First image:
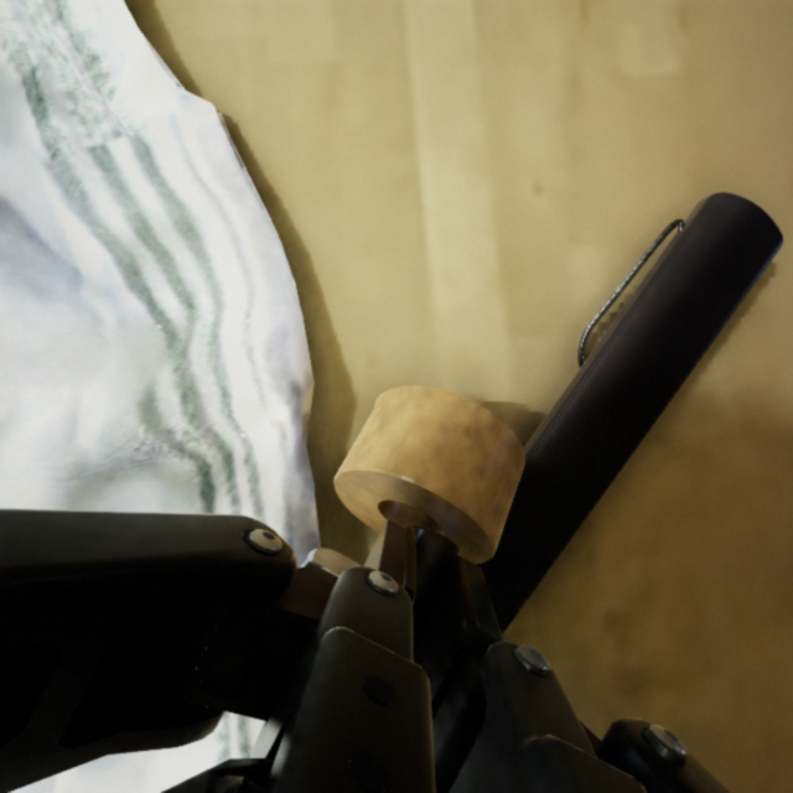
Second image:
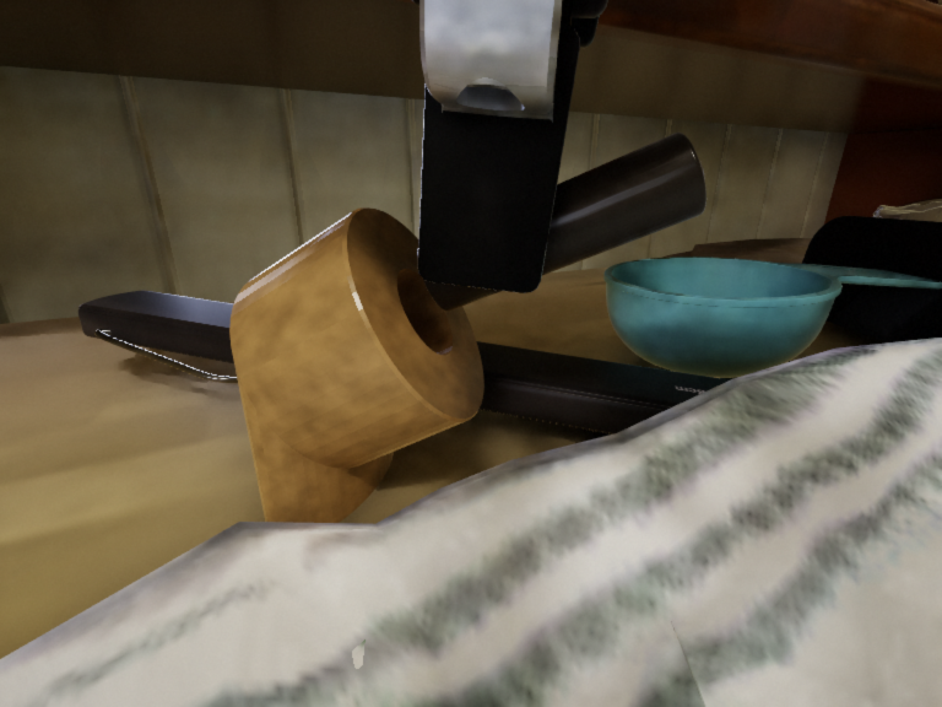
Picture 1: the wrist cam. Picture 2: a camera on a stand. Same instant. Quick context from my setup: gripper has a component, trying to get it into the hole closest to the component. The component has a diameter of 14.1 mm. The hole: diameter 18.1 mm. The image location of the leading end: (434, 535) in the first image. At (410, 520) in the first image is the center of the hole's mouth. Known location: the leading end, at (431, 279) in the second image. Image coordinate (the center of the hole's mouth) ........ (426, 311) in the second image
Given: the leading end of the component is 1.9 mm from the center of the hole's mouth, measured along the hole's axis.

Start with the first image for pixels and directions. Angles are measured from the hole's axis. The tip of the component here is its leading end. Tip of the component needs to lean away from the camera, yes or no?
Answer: Yes

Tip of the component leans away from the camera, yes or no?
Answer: No

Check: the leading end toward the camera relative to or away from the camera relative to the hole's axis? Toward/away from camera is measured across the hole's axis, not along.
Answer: toward

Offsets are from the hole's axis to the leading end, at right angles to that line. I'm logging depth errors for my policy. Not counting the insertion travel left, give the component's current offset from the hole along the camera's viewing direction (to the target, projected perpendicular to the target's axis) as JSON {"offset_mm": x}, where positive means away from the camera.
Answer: {"offset_mm": -3.1}

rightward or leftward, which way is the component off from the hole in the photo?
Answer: rightward

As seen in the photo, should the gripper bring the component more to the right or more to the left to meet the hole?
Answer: It should bring it more to the left.
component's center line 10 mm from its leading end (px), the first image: (418, 574)
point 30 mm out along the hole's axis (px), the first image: (356, 639)
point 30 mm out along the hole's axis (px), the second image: (572, 234)
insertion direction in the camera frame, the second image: [-0.85, 0.40, 0.33]
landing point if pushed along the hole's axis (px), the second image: (423, 284)
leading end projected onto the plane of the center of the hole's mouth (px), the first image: (437, 528)

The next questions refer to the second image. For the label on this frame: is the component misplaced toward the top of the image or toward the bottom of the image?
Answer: Top

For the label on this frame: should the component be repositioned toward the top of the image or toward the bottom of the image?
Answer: Bottom
